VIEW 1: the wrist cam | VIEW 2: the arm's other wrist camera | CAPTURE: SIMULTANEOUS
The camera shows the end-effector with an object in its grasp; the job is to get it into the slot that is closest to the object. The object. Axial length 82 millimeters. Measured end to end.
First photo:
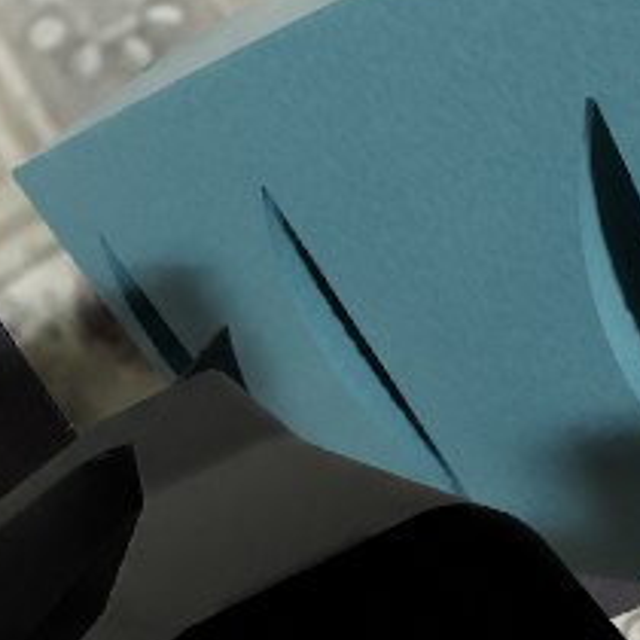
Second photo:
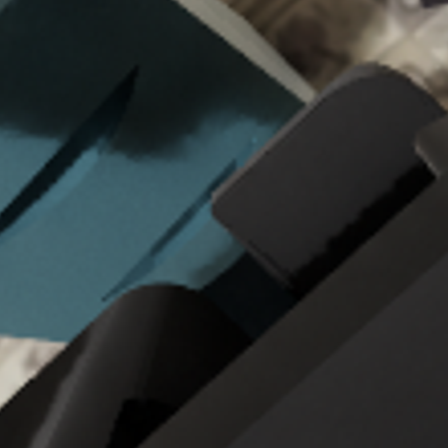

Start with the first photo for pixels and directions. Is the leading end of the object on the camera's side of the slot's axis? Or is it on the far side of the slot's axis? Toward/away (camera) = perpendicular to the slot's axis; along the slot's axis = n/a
Far side
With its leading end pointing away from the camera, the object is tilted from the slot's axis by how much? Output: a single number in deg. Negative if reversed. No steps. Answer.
+7
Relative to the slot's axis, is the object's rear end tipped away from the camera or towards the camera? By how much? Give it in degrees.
Towards, 7°
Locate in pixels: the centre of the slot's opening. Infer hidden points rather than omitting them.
(355,364)
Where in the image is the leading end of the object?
(320,483)
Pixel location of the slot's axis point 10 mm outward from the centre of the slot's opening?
(309,420)
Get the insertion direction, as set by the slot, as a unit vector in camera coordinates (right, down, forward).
[0.58, -0.60, 0.54]
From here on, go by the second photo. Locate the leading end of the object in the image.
(243,241)
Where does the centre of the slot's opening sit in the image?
(189,224)
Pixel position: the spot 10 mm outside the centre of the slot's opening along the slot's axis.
(209,254)
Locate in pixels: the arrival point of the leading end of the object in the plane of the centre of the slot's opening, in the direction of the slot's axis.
(215,201)
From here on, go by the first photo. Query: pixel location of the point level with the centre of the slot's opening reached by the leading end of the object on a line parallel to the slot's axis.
(378,409)
